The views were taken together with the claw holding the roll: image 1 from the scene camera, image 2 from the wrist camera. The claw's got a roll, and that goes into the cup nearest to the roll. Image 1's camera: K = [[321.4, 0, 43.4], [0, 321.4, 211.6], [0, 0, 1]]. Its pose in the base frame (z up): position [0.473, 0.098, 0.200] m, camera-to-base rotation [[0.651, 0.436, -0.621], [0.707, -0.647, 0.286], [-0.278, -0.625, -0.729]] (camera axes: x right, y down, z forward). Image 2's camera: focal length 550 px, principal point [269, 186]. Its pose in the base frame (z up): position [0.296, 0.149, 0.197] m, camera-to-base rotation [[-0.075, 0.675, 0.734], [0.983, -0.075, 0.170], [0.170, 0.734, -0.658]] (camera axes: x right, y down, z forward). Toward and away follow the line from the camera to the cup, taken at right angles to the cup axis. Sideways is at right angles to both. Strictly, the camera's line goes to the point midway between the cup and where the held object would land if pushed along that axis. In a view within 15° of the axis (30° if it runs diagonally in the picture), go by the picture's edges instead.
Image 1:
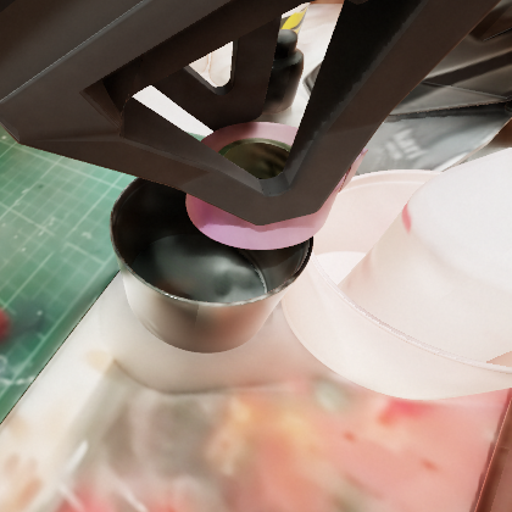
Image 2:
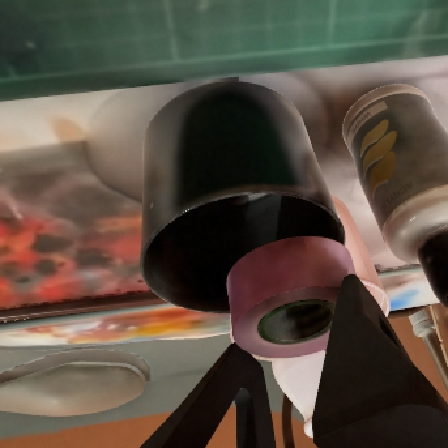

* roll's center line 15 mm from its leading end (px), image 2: [299, 314]
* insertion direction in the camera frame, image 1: [0.28, 0.63, 0.73]
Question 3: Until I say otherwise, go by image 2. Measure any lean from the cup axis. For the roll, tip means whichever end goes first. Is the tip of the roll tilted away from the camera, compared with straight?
Yes
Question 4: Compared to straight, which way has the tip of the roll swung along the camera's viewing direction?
Away from the camera
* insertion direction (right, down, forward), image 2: [-0.17, -0.73, 0.66]
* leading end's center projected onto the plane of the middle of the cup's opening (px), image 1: [249, 203]
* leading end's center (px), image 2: [290, 275]
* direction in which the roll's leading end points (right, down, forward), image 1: [0.30, 0.64, 0.71]
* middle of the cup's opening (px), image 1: [200, 219]
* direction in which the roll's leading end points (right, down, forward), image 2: [-0.17, -0.71, 0.68]
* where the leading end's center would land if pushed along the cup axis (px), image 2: [289, 271]
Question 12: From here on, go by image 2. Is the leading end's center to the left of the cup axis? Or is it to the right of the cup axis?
right
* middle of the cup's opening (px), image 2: [245, 260]
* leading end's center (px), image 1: [249, 201]
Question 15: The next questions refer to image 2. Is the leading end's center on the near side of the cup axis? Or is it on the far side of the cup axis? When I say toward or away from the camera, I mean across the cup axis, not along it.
far side
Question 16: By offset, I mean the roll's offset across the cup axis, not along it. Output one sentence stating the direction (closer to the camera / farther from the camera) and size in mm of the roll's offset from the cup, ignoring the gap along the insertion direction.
The roll is 11.8 mm farther from the camera.
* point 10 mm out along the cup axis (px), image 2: [250, 287]
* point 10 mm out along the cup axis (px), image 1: [202, 201]
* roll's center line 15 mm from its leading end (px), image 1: [256, 170]
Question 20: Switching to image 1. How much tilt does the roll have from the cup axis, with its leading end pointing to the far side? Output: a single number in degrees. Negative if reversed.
-1
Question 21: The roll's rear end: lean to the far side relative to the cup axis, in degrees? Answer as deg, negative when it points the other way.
1
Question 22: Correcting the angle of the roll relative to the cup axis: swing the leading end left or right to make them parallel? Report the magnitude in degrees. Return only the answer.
left, 2 degrees
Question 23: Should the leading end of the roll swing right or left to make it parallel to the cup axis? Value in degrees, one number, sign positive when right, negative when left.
-2
